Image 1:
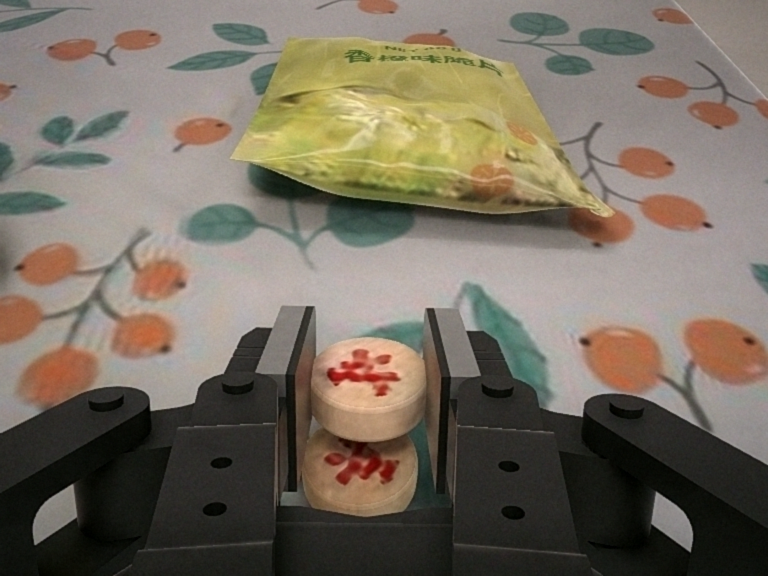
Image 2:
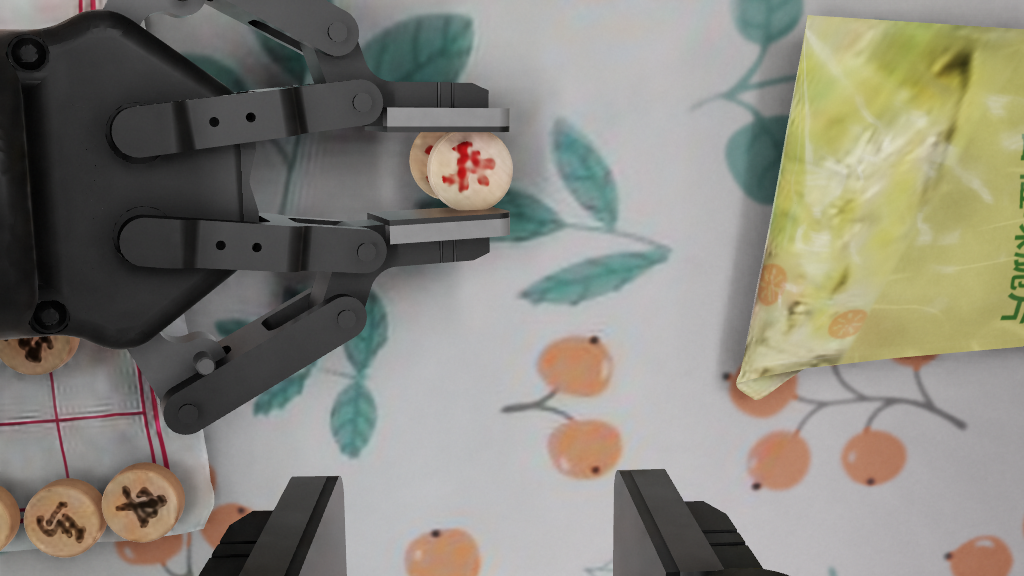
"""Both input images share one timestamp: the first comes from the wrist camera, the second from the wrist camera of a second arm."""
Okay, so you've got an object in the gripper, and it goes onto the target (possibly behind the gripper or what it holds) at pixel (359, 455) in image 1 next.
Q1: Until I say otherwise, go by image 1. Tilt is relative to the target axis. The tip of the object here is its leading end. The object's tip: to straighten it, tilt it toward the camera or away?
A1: Away, by 9.0°.
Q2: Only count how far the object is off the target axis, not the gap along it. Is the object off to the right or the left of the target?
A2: It's off to the right.
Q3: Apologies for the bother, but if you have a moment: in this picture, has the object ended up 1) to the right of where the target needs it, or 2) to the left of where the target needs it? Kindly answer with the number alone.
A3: 1
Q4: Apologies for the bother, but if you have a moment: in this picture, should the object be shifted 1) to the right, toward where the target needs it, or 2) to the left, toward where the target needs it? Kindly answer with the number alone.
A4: 2
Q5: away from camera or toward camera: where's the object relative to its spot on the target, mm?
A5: away from camera, 5.5 mm
